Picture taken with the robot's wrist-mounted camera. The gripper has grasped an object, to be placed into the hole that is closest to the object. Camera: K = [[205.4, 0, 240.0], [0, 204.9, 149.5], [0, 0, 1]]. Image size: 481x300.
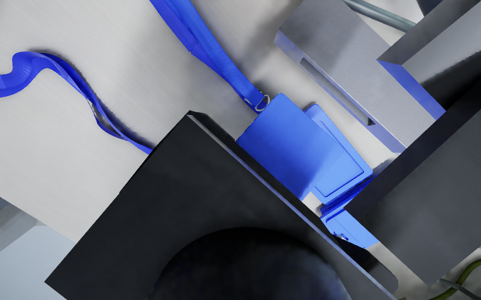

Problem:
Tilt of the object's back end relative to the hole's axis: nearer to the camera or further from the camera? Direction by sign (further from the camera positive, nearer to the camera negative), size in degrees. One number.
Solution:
0
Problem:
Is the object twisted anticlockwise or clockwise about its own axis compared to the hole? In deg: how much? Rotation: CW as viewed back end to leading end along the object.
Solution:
clockwise, 1°
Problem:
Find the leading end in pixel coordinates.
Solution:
(312, 121)
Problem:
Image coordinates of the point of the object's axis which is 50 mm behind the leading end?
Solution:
(270, 169)
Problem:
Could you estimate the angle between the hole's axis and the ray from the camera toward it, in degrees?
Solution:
62°
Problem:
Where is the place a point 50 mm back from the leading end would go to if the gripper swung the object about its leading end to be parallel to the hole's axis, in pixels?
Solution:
(269, 169)
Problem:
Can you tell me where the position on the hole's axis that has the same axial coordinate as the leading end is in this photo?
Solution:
(312, 120)
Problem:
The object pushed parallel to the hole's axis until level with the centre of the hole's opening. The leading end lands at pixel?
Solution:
(336, 94)
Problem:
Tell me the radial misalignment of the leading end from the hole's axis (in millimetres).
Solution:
1.7 mm
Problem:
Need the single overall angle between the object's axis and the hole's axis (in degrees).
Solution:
0°
